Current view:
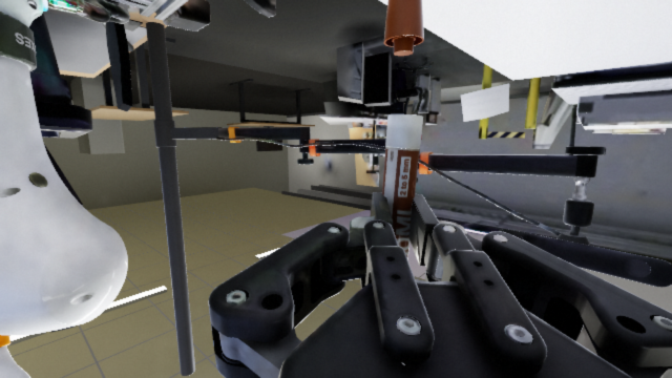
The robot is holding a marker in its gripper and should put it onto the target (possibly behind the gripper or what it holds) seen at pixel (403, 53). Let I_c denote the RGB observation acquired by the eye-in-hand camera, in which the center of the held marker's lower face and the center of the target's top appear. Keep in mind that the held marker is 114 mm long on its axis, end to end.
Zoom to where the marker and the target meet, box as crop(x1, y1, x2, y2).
crop(310, 20, 470, 180)
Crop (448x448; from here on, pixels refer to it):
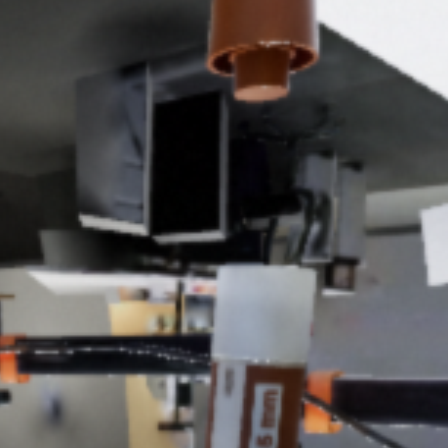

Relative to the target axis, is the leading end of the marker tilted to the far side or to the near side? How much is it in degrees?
near side, 1 degree

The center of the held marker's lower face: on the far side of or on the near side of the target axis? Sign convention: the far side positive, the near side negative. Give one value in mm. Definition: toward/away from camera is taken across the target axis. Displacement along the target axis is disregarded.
+7.5

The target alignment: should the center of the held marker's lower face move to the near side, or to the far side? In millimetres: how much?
near side, 7.5 mm

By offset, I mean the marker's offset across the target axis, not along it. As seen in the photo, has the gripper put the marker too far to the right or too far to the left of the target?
It has put it too far to the right.

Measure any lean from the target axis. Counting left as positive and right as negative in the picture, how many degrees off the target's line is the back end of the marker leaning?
4°

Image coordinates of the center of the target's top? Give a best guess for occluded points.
[260, 93]

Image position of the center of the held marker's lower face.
[267, 267]

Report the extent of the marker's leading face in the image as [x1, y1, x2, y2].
[218, 264, 316, 271]

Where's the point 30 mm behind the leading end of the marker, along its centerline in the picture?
[252, 429]

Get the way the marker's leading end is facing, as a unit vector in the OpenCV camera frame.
[0.05, -0.98, -0.19]

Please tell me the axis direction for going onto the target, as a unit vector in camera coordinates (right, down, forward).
[-0.01, -0.99, -0.16]

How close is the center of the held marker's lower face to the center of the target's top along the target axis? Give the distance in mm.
28.5 mm

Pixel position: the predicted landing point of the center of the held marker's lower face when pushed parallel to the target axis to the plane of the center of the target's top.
[271, 104]

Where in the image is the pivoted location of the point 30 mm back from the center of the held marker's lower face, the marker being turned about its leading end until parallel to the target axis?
[262, 430]

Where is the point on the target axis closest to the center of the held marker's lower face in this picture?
[256, 264]
